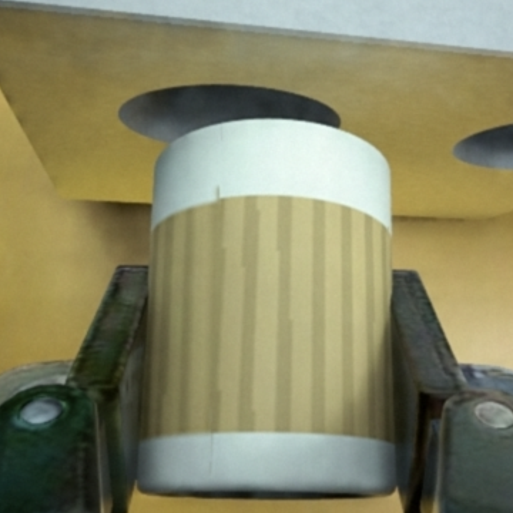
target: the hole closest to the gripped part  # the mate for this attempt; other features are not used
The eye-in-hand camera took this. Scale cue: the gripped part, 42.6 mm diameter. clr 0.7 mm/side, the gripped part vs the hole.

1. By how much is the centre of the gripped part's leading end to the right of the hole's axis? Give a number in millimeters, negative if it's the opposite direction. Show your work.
Leading end at [272, 179], hole at [230, 122]
Gap along the axis ≈ 13.9 mm
Pushed straight in, it lands at [273, 106]
Its miss has a component of 42.4 px to the right
Scale that way ≈ 5.18 px/mm
Offset = 42.4 / 5.18 = 8.2 mm
Final answer: 8.2
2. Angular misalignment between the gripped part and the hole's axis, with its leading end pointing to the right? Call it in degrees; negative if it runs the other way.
1
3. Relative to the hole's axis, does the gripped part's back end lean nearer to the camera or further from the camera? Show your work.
If it were straight, the gripped part would be seen about 77° from end-on
It's seen about 64° from end-on
Its back end leans 77 - 64 = 13° nearer to the camera, so its leading end points further from the camera
Final answer: nearer
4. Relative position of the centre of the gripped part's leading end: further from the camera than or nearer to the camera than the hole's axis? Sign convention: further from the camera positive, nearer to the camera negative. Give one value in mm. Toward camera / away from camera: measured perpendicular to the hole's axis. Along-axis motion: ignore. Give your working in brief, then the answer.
Leading end at [272, 179], hole at [230, 122]
Gap along the axis ≈ 13.9 mm
Pushed straight in, it lands at [273, 106]
Its miss has a component of 17.7 px nearer to the camera
Scale that way ≈ 1.59 px/mm
Offset = 17.7 / 1.59 = 11.1 mm
Final answer: -11.1
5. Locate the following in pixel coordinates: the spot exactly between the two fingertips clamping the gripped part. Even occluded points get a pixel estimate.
[270, 313]
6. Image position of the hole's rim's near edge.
[228, 84]
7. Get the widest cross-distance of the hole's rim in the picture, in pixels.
223
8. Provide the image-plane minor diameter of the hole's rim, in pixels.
66
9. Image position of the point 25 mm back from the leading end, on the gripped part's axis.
[270, 312]
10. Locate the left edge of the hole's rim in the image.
[119, 119]
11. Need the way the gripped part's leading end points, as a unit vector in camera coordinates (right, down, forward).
[0.01, -0.92, 0.39]
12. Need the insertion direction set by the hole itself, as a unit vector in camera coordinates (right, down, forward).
[0.01, -0.99, 0.16]
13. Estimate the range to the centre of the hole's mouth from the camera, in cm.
14.5 cm
